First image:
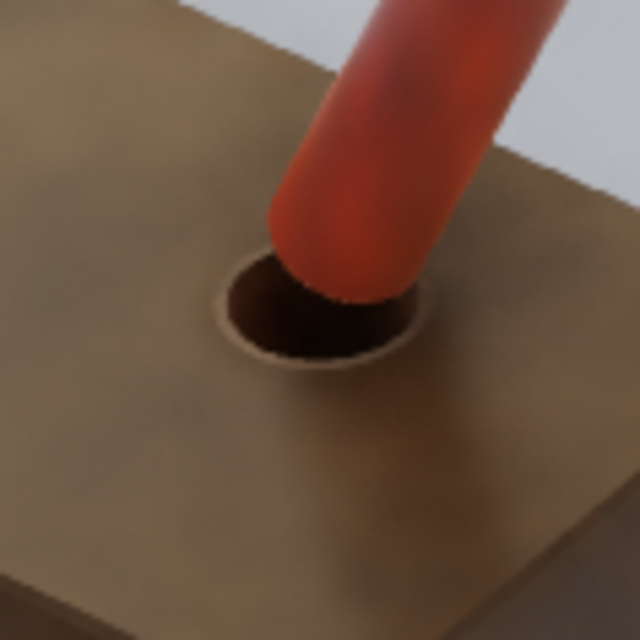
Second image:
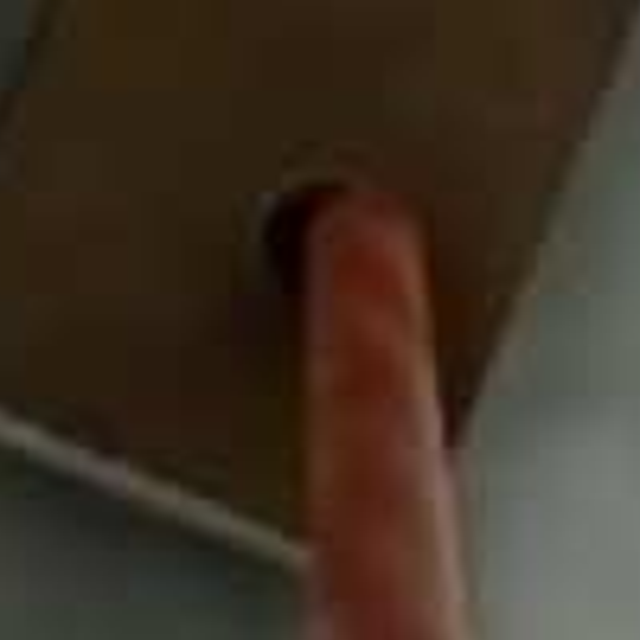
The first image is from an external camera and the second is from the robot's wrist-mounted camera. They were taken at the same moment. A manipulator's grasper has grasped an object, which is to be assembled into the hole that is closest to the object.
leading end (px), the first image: [342, 241]
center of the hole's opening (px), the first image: [323, 300]
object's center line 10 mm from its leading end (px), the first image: [405, 125]
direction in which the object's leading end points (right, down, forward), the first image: [-0.31, 0.60, 0.74]
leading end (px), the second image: [363, 243]
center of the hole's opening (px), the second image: [323, 241]
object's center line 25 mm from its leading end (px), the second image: [369, 344]
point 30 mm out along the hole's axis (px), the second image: [376, 186]
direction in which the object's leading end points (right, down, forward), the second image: [-0.01, -0.39, 0.92]
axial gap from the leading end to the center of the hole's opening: 1.7 mm
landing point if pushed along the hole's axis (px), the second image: [360, 246]
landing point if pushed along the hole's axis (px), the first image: [343, 268]
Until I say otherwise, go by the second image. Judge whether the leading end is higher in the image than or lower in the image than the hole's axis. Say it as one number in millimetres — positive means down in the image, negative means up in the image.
0.3
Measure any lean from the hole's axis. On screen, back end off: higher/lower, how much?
Lower, 24°
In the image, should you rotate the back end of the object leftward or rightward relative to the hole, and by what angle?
Rightward, 6°
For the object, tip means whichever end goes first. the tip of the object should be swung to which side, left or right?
left
